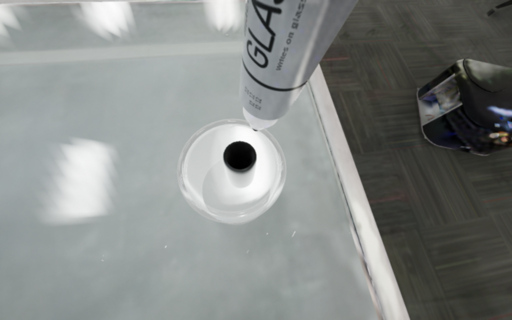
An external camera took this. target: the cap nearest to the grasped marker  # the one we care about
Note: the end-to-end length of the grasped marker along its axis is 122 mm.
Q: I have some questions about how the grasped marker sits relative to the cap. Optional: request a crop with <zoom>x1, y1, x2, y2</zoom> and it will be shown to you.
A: <zoom>180, 80, 320, 220</zoom>
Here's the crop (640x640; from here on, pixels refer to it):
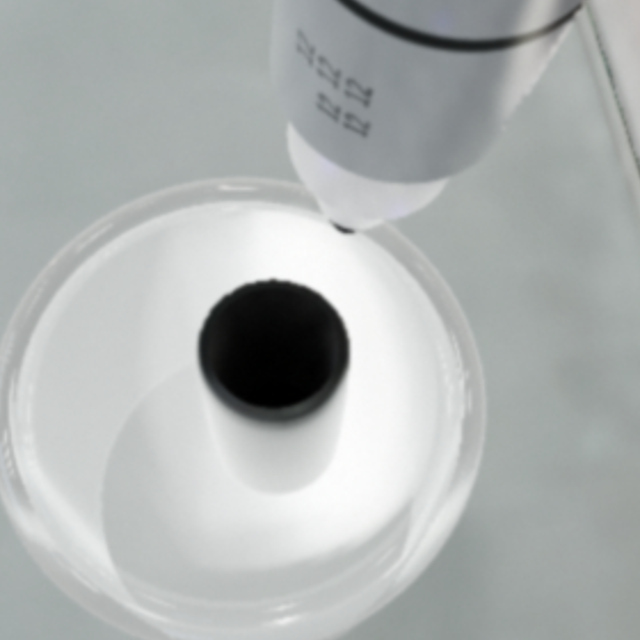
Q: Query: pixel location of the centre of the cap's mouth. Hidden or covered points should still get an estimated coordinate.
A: (273, 346)
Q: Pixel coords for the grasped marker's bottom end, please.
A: (344, 225)
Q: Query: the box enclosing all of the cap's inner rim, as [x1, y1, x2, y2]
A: [209, 288, 338, 408]
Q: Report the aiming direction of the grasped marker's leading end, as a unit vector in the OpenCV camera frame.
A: [-0.14, 0.24, 0.96]
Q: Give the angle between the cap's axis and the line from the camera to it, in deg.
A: 20.6 deg
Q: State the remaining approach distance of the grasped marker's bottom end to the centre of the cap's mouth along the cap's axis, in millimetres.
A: 14 mm
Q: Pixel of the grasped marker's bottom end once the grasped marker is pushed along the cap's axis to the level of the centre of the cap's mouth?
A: (335, 290)
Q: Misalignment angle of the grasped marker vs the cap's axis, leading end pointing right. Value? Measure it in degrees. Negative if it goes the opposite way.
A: -3.9
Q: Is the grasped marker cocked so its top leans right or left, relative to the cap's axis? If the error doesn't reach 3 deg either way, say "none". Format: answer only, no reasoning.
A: right
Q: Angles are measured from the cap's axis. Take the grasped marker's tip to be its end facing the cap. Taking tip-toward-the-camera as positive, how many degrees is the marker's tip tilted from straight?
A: -5.2 degrees
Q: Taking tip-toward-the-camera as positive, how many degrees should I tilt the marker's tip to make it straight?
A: 5.2 degrees
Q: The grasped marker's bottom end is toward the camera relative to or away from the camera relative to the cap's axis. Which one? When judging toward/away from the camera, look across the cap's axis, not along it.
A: away
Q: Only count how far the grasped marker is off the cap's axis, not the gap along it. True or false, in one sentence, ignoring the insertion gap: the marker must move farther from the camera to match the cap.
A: False, it must not move farther from the camera.
